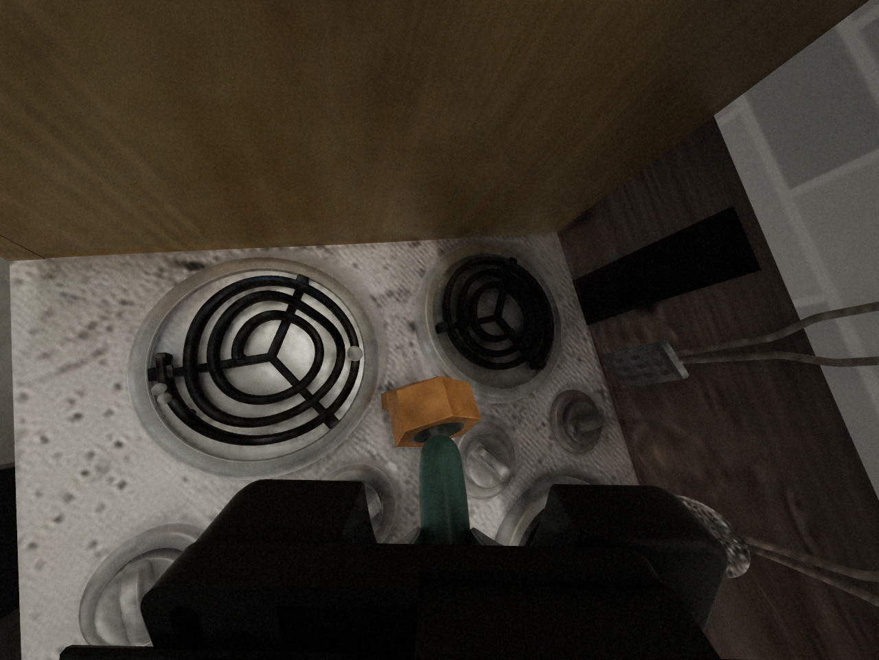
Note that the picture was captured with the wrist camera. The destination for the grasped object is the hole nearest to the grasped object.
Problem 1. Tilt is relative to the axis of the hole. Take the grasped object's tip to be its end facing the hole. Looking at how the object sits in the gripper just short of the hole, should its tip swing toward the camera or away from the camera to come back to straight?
Its tip should swing 6° toward the camera.
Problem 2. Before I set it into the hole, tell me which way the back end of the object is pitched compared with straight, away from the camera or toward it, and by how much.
Toward the camera by 6°
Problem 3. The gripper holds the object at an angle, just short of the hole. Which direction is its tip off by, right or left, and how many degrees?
Right, 10 degrees
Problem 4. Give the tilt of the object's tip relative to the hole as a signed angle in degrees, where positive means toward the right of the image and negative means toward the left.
+10°
